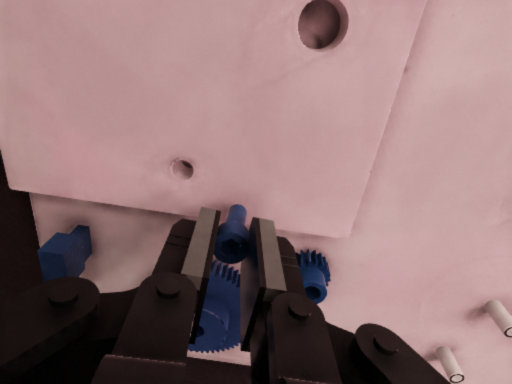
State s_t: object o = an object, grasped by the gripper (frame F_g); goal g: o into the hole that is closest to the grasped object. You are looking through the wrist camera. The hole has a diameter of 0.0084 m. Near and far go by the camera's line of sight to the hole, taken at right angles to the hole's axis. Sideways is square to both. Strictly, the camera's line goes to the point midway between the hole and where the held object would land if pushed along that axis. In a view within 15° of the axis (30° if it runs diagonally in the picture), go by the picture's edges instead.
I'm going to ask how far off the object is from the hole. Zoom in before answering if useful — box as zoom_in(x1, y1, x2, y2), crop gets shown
zoom_in(170, 130, 360, 320)
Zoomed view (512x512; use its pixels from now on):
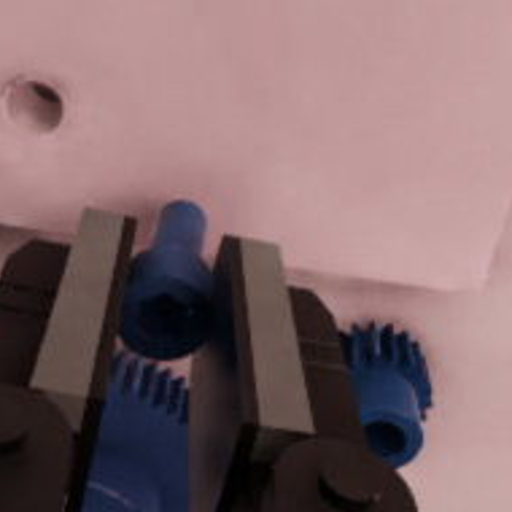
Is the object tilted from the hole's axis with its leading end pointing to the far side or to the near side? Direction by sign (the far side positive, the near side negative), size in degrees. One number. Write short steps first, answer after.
Leading end at (181, 222)
20 mm back along its center line: (167, 291)
If it were straight, that would be at (164, 301)
The difference has a component of 10.3 px to the near side
At about 6.48 px/mm, that's 10.3 / 6.48 = 1.6 mm
Its tail end leans asin(1.6 / 20) = 5° that way, so its leading end points to the far side
=> 5
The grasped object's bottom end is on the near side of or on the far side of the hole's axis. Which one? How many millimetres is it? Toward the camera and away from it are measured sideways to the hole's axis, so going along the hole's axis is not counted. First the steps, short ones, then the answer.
Leading end at (181, 222), hole at (34, 108)
Gap along the axis ≈ 8.0 mm
Pushed straight in, it lands at (187, 196)
Its miss has a component of 25.0 px to the far side
Scale that way ≈ 5.75 px/mm
Offset = 25.0 / 5.75 = 4.3 mm
=> 4.3 mm to the far side
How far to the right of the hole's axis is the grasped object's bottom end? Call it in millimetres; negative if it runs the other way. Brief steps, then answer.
Leading end at (181, 222), hole at (34, 108)
Gap along the axis ≈ 8.0 mm
Pushed straight in, it lands at (187, 196)
Its miss has a component of 174.8 px right
Scale that way ≈ 6.57 px/mm
Offset = 174.8 / 6.57 = 26.6 mm
=> 26.6
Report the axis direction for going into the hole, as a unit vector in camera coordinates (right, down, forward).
[0.06, -0.45, 0.89]
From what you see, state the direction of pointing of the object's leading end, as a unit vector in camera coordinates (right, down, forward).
[0.04, -0.38, 0.92]
